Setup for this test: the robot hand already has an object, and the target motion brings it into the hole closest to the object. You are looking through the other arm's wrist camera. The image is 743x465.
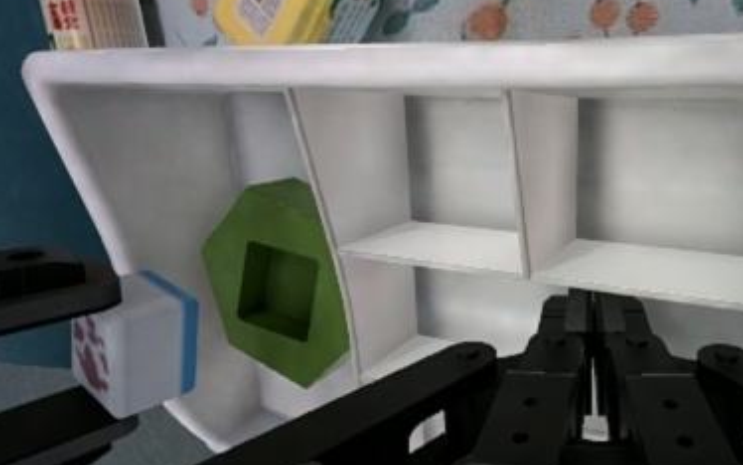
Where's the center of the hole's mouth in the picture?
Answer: (275, 291)

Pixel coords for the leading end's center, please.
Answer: (173, 327)

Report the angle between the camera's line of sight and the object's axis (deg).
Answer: 71

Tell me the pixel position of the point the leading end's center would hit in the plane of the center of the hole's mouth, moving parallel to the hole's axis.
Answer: (268, 289)

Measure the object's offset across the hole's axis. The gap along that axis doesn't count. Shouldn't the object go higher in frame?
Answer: No

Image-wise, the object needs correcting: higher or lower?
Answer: Lower

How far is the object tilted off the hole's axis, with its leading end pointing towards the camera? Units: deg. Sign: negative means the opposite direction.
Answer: 10

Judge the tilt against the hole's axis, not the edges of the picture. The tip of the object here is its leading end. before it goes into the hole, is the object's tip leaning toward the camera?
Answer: yes

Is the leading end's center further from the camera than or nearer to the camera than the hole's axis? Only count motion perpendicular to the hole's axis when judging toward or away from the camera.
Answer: further

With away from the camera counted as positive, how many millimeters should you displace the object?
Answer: -2.8 mm

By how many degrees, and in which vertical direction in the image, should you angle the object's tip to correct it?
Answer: 7° up

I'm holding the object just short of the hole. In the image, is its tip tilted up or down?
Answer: Down
